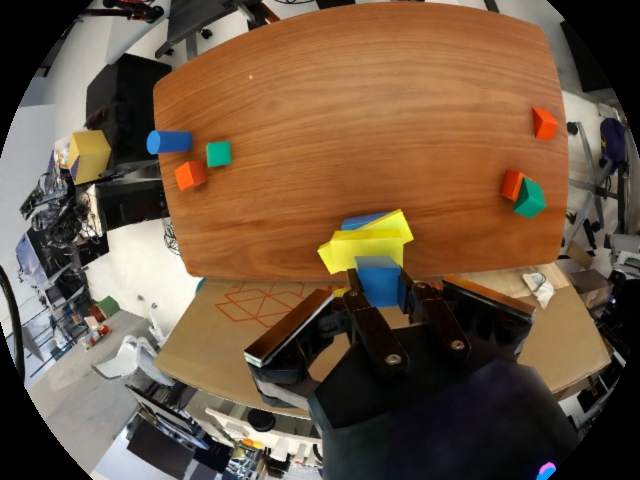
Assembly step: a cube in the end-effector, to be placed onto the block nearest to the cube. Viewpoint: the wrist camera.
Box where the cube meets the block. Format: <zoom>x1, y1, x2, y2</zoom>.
<zoom>310, 180, 440, 310</zoom>
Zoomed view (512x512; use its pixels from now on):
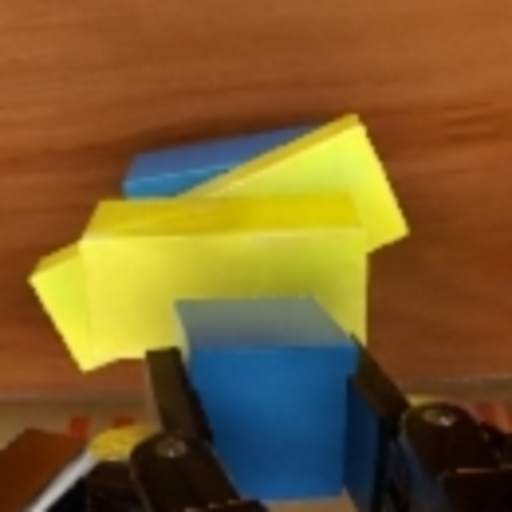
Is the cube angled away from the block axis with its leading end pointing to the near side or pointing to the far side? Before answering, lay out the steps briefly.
Leading end at (242, 367)
20 mm back along its center line: (261, 408)
If it were straight, that would be at (240, 419)
The difference has a component of 10.3 px to the near side
At about 4.71 px/mm, that's 10.3 / 4.71 = 2.2 mm
Its tail end leans asin(2.2 / 20) = 6° that way, so its leading end points to the far side
Answer: far side
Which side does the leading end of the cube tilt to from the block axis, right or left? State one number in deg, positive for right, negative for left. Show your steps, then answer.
Leading end at (242, 367)
20 mm back along its center line: (261, 408)
If it were straight, that would be at (240, 419)
The difference has a component of 20.6 px right
At about 5.47 px/mm, that's 20.6 / 5.47 = 3.8 mm
Its tail end leans asin(3.8 / 20) = 11° that way, so its leading end points left
Answer: -11
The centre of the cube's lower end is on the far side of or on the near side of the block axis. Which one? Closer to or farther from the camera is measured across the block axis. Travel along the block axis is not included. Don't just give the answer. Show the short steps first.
Leading end at (242, 367), block at (225, 299)
Gap along the axis ≈ 11.6 mm
Pushed straight on, it lands at (243, 341)
Its miss has a component of 41.4 px to the far side
Scale that way ≈ 4.29 px/mm
Offset = 41.4 / 4.29 = 9.7 mm
Answer: far side
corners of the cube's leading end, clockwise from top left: (172, 298), (315, 294), (305, 430), (169, 436)
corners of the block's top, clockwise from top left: (77, 239), (369, 230), (365, 356), (89, 361)
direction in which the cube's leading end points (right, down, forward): [0.03, -0.24, 0.97]
